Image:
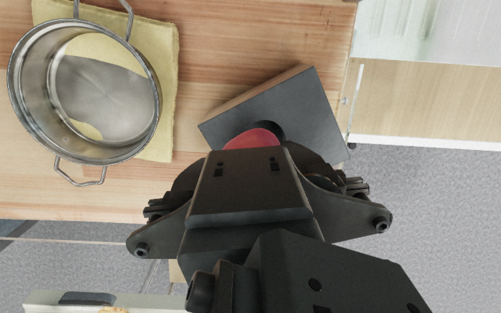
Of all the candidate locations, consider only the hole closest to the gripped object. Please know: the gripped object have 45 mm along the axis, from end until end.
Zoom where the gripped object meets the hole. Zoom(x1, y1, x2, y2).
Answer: zoom(180, 80, 320, 220)
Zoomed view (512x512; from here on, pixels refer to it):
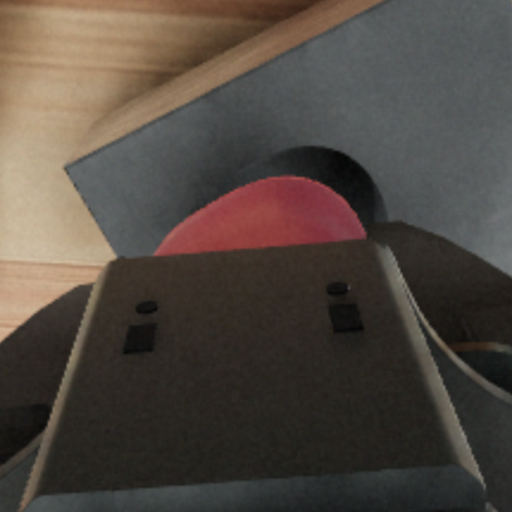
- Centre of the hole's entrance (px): (289, 253)
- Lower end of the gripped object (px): (265, 289)
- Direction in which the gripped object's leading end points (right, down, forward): [-0.01, -0.37, 0.93]
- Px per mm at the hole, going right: 5.1
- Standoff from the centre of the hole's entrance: 17.6 mm
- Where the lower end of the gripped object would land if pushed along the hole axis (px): (264, 255)
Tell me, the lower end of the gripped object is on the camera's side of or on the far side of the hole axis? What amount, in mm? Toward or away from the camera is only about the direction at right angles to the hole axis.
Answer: Far side, 0.1 mm
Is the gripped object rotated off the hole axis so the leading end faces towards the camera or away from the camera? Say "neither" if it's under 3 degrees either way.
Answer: neither
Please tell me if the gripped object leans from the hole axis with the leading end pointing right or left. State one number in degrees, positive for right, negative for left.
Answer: 0
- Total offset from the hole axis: 5.0 mm
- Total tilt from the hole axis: 0 degrees
